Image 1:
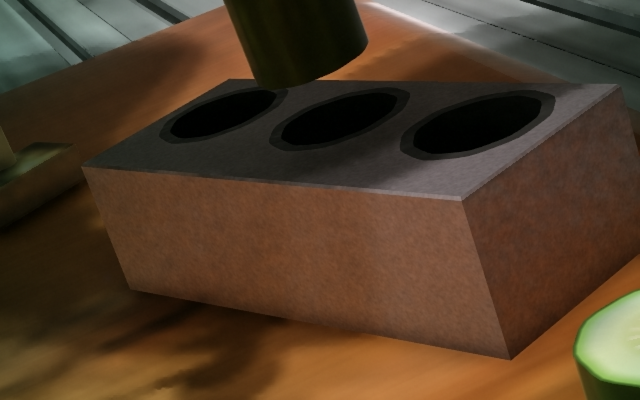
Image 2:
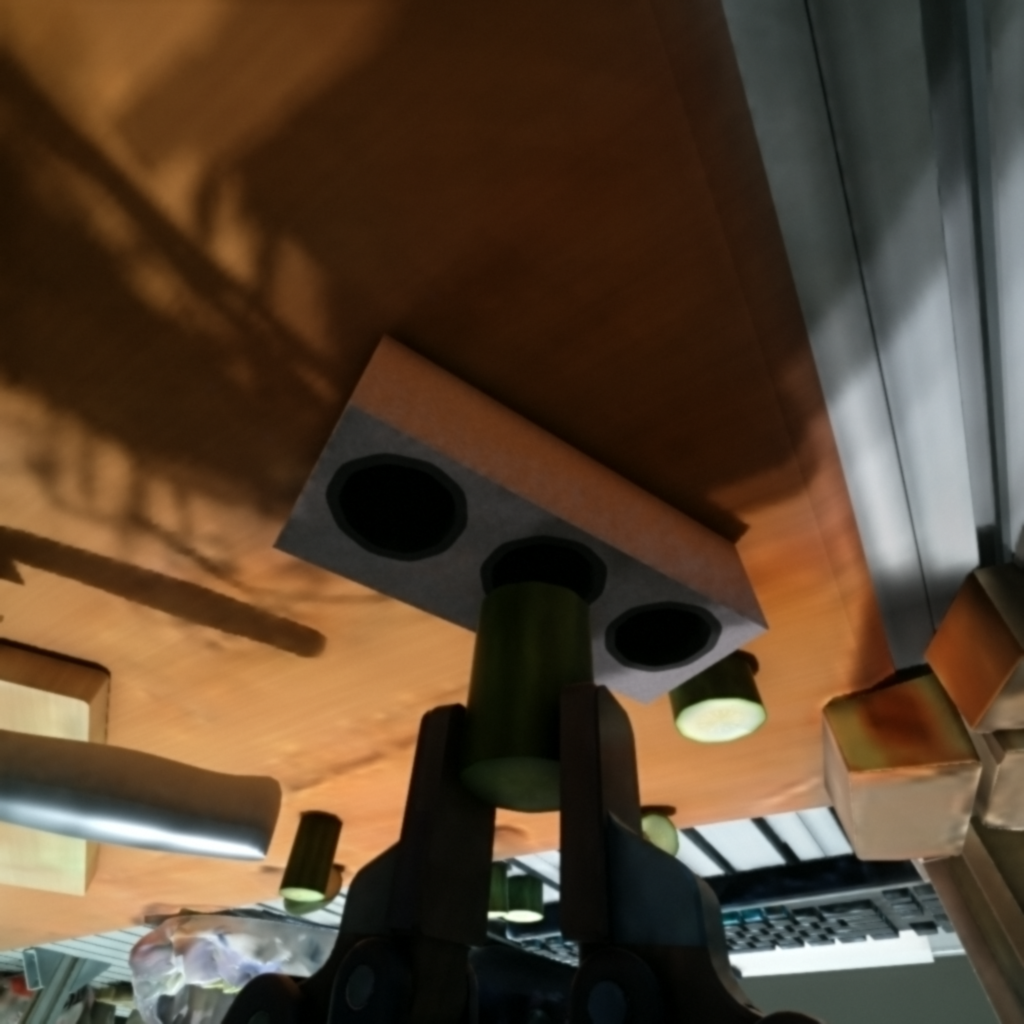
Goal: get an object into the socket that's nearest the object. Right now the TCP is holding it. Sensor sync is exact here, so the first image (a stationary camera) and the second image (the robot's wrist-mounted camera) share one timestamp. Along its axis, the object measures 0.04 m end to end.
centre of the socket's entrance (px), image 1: (338, 118)
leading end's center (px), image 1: (311, 62)
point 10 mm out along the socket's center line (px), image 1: (325, 78)
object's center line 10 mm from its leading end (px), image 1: (296, 22)
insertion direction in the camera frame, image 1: [0.31, 0.89, 0.35]
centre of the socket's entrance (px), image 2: (543, 581)
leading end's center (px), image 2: (534, 617)
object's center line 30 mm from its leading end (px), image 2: (530, 736)
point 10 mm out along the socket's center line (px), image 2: (543, 610)
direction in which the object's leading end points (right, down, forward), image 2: [0.06, -0.67, 0.74]
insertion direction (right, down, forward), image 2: [0.03, -0.65, 0.76]
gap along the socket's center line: 14 mm
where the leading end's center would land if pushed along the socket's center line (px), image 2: (534, 575)
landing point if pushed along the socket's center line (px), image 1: (330, 117)
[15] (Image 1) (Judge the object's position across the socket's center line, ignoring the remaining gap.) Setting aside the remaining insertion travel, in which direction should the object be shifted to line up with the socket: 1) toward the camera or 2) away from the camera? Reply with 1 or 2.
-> 1
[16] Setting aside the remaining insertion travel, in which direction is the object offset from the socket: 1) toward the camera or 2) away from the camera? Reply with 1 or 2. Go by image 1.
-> 2
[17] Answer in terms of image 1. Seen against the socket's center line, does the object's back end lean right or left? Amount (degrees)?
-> left, 2°
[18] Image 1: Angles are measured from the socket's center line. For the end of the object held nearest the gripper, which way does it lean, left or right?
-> left
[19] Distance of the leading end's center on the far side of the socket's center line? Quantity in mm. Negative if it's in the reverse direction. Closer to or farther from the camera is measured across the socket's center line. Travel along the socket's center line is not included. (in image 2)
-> -2
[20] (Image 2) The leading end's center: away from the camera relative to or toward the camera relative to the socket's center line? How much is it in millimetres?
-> toward, 2 mm
